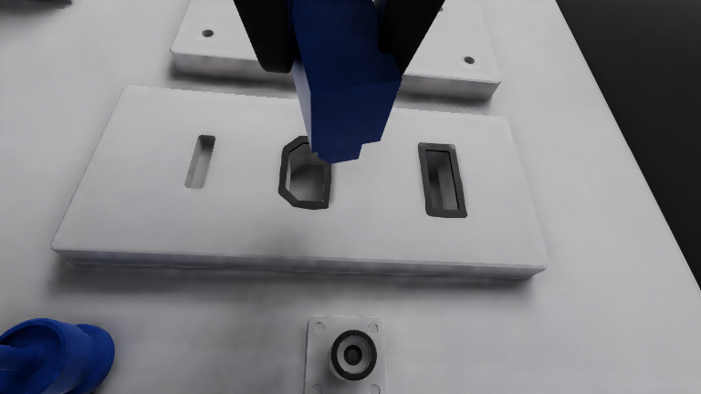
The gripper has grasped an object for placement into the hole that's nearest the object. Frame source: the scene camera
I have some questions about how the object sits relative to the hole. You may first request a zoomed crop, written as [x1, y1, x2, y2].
[190, 0, 530, 340]
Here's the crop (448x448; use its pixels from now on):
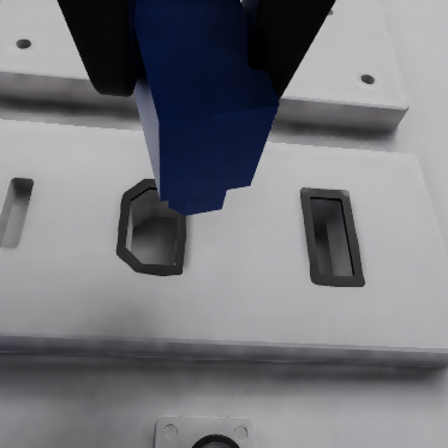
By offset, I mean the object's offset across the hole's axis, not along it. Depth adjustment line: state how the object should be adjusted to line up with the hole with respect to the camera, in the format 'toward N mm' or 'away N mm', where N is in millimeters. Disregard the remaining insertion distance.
away 2.2 mm
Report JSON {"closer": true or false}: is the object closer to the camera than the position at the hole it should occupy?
{"closer": true}
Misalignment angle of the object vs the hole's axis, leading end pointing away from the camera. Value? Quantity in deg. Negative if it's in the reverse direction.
8
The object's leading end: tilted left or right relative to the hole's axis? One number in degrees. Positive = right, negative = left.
1
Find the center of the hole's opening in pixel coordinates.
x=152, y=223
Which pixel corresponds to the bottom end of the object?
x=184, y=168
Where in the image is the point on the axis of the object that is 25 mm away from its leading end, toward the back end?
x=195, y=40
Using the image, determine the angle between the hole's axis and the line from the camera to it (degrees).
33°
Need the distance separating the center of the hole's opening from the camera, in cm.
8.8 cm
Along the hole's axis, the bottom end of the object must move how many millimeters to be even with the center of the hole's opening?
19.9 mm
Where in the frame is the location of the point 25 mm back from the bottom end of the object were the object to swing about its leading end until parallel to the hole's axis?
x=197, y=19
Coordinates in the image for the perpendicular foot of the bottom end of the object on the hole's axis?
x=151, y=156
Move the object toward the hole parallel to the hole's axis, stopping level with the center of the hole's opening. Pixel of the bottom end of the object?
x=179, y=234
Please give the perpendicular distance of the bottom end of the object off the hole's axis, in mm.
5.8 mm
